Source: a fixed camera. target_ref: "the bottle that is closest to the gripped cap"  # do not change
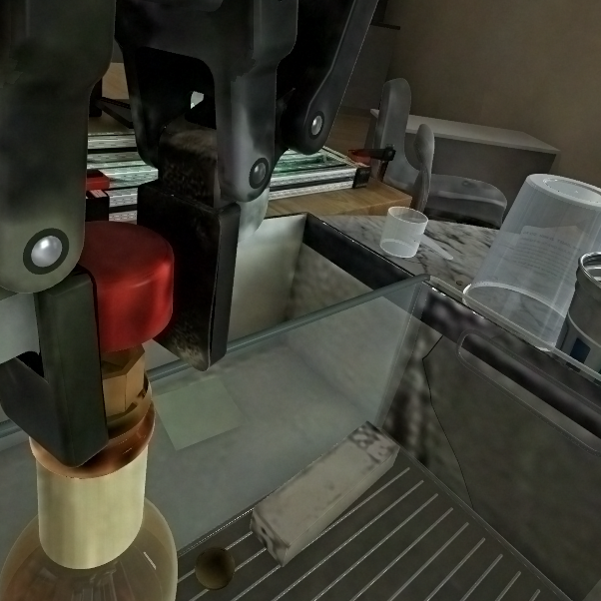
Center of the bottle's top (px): (95, 350)
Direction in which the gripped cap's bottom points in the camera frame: [-0.14, 0.87, 0.47]
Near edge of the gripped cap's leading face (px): (107, 353)
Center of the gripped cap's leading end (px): (107, 310)
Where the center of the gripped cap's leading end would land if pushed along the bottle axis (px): (106, 359)
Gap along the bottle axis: 12.3 mm
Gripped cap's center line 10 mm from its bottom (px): (105, 266)
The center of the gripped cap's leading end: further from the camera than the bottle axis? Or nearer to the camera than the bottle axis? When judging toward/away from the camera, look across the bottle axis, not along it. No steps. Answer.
Nearer
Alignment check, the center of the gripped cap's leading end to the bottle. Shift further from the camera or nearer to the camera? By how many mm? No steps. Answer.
Further, 3.2 mm
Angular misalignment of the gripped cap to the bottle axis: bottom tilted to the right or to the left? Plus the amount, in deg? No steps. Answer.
Right, 2°
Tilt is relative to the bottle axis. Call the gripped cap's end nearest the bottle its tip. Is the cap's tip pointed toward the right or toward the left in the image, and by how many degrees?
Toward the right, 2°
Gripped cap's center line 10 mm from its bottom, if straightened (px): (107, 265)
